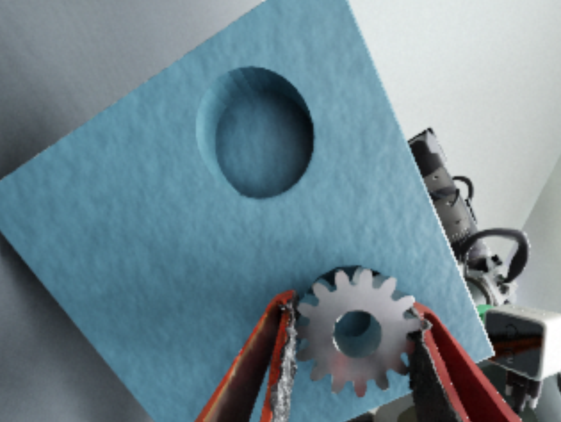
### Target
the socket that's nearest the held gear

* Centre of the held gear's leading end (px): [352, 319]
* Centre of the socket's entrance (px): [351, 315]
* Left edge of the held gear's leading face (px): [301, 327]
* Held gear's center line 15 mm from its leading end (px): [354, 327]
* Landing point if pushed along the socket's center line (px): [351, 316]
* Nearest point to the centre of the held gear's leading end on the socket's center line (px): [352, 318]
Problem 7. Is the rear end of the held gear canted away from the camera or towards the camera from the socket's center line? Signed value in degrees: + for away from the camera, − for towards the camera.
-7
